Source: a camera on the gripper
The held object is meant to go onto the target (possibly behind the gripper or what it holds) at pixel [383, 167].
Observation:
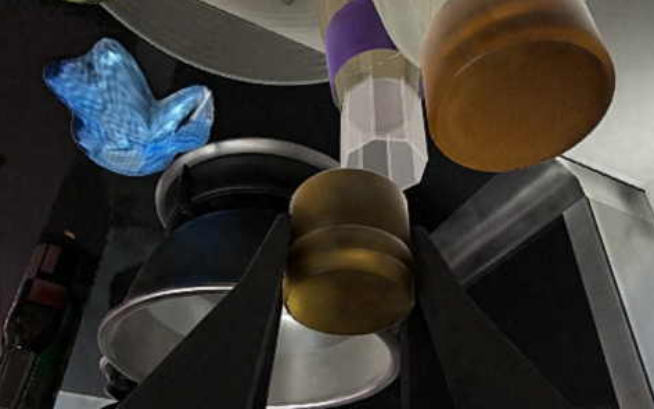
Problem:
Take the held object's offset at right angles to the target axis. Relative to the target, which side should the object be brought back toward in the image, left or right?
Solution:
Right
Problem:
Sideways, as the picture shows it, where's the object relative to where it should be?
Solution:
Too far left
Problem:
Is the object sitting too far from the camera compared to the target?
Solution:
No
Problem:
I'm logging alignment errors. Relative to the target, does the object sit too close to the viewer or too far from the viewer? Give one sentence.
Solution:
It sits too close to the viewer.
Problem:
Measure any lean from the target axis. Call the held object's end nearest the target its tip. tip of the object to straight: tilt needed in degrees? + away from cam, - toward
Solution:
-3°
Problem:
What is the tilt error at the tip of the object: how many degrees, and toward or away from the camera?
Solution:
3° away from the camera
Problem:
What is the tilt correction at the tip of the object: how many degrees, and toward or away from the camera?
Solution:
3° toward the camera
